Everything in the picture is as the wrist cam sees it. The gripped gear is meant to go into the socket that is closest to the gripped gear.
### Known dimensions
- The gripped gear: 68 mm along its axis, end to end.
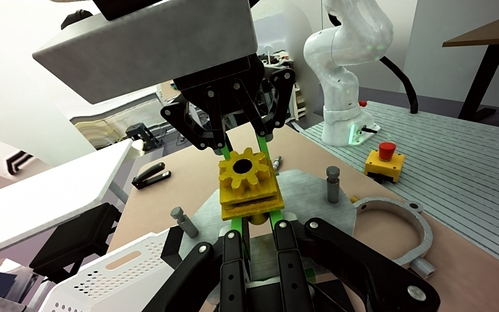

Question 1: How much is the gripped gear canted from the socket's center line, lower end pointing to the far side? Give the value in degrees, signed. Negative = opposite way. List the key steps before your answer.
Lower end at (257, 213)
50 mm back along its center line: (247, 181)
If it were straight, that would be at (241, 173)
The difference has a component of 9.1 px to the near side
At about 0.86 px/mm, that's 9.1 / 0.86 = 10.6 mm
Its top leans asin(10.6 / 50) = 12° that way, so its lower end points to the far side
So: 12
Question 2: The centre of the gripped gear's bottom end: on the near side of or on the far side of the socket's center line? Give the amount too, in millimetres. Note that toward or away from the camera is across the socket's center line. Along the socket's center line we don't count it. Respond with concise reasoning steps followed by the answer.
Lower end at (257, 213), socket at (261, 217)
Gap along the axis ≈ 10.4 mm
Pushed straight in, it lands at (260, 220)
Its miss has a component of 2.4 px to the near side
Scale that way ≈ 0.89 px/mm
Offset = 2.4 / 0.89 = 2.7 mm
So: Near side, 2.7 mm
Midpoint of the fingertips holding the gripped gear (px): (255, 204)
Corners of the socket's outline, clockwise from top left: (242, 206), (275, 198), (284, 229), (244, 239)
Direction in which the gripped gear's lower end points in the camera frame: [0.18, 0.68, 0.71]
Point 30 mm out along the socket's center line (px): (253, 196)
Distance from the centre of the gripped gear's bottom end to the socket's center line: 3.3 mm
